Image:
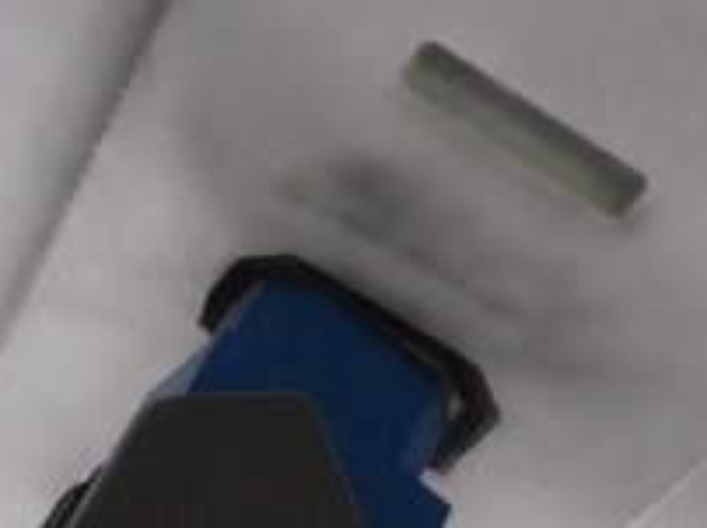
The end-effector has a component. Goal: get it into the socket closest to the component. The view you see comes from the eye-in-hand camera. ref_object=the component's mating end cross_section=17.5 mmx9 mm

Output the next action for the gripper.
Twist the component 10° anticlockwise, as seen from its tail end. Shift the component 2.6 mm away from the viewer. Then push it straight in.
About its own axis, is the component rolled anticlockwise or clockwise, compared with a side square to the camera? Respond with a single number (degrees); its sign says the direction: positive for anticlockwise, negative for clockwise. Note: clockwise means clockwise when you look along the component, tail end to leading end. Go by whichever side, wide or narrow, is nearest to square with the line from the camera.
-16
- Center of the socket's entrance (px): (352, 356)
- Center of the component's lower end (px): (350, 353)
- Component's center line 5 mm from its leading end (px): (325, 399)
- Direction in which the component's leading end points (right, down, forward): [0.37, -0.69, 0.62]
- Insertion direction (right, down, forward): [0.36, -0.71, 0.61]
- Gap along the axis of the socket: 1.8 mm
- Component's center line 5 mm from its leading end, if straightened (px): (325, 400)
